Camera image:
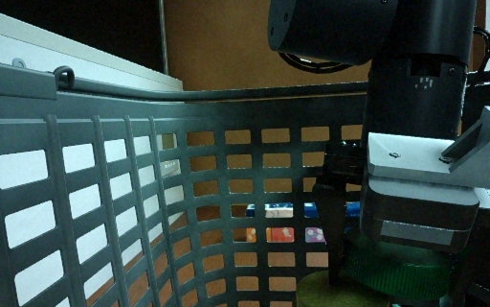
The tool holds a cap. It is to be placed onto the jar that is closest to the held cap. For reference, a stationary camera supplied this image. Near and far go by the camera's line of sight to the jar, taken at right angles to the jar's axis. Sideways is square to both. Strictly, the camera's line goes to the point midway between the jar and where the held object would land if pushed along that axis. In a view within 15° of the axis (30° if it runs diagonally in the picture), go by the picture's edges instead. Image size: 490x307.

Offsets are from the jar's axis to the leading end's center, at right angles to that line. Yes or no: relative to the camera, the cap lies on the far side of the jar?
Yes
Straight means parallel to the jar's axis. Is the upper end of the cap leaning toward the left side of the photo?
No
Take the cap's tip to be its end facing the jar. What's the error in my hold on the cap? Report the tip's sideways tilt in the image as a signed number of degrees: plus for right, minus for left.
-8°
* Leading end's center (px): (390, 272)
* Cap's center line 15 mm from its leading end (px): (393, 250)
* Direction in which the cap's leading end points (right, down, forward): [-0.09, 0.99, 0.12]
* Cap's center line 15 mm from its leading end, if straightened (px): (390, 250)
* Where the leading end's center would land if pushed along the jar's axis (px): (390, 284)
